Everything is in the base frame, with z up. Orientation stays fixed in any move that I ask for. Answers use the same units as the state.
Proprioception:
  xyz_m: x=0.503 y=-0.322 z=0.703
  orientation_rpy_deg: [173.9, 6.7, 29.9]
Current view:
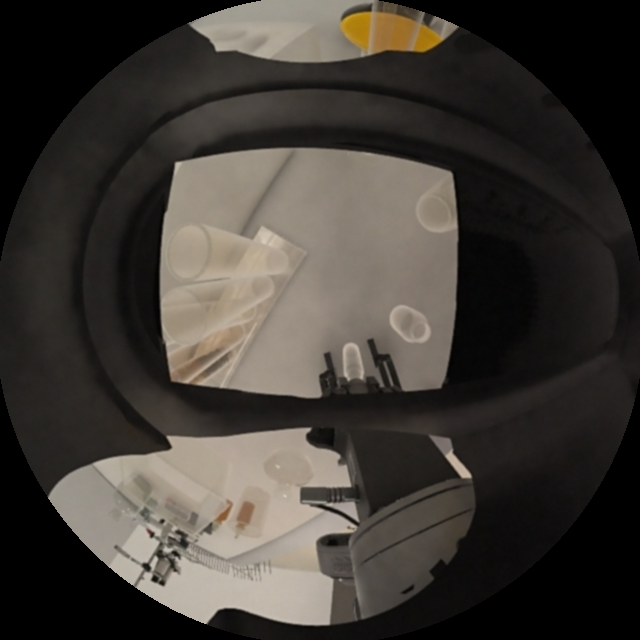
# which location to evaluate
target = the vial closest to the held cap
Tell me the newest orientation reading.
[173.9, 6.7, 29.9]
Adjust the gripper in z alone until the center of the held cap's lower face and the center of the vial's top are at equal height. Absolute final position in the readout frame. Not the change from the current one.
x=0.503 y=-0.322 z=0.700
